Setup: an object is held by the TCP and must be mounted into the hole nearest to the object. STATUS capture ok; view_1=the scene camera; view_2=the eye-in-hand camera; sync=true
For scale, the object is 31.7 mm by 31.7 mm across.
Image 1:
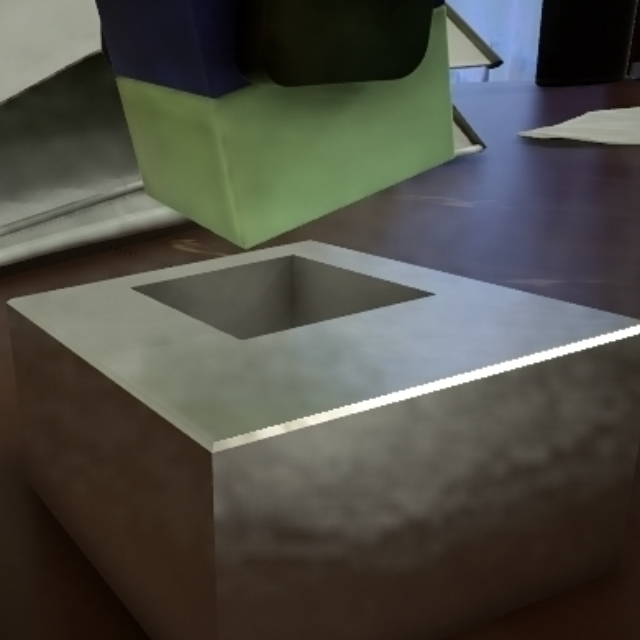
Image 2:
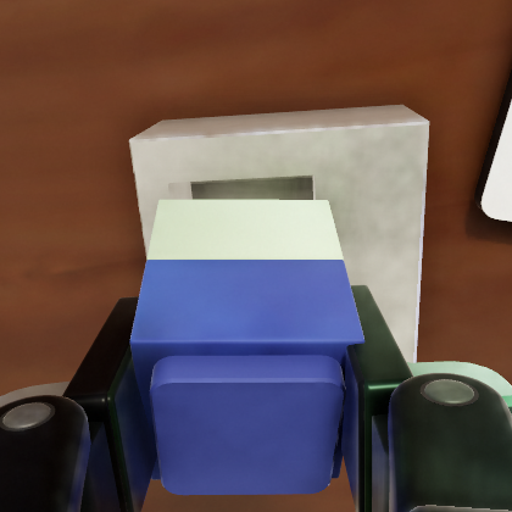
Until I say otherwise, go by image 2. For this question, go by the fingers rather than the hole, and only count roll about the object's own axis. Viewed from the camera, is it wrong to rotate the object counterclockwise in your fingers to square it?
No

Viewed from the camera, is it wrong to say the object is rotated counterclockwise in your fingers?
Yes

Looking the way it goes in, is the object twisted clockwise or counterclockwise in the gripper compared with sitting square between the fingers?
It's twisted clockwise in the gripper.

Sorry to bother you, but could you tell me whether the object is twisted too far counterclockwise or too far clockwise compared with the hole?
Clockwise

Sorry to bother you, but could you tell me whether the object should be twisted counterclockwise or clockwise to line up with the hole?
Counterclockwise

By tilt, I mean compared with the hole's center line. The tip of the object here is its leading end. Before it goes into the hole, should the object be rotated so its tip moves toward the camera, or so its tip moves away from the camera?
It should be rotated so its tip moves away from the camera.

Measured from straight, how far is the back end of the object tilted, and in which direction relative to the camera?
13°, away from the camera

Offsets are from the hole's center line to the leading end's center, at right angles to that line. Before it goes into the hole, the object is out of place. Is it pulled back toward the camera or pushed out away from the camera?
Pulled back

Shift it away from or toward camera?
Away

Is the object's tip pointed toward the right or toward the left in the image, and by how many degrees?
Toward the left, 9°

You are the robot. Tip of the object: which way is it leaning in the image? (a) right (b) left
b
